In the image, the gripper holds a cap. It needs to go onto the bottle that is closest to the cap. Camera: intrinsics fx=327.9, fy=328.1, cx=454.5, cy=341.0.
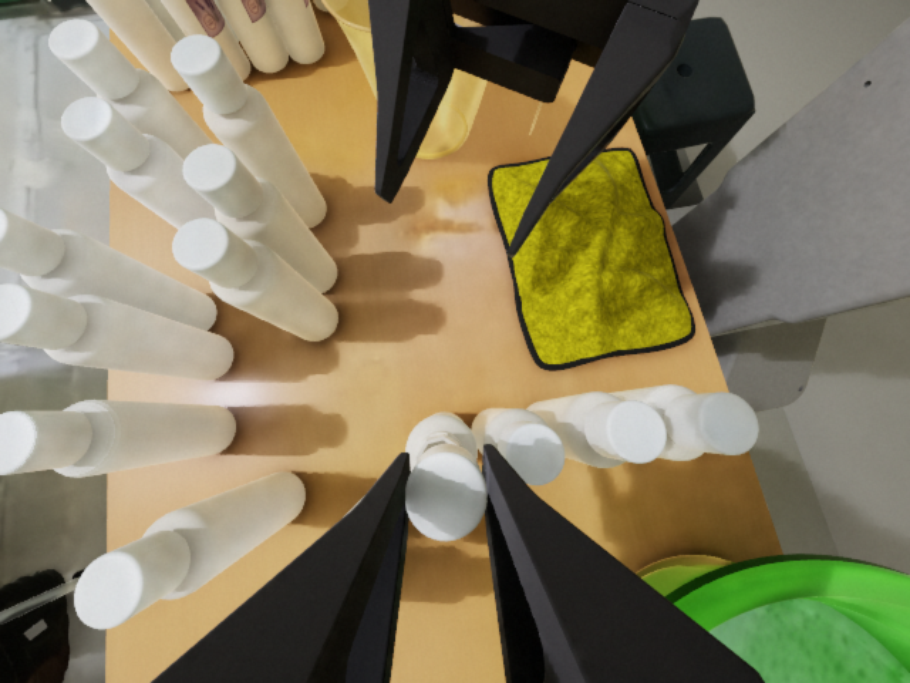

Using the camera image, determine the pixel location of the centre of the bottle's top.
[440, 461]

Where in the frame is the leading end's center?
[446, 479]

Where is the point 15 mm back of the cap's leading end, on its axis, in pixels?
[446, 489]

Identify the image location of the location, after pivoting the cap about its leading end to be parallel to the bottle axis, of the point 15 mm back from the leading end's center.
[446, 490]

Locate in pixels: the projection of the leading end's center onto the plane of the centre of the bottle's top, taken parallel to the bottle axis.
[447, 470]

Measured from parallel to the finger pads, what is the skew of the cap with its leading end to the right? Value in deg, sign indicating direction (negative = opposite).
+0.3

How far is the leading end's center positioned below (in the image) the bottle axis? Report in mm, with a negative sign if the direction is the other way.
+4

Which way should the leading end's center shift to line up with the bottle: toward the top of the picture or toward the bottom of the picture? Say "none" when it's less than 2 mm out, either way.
up
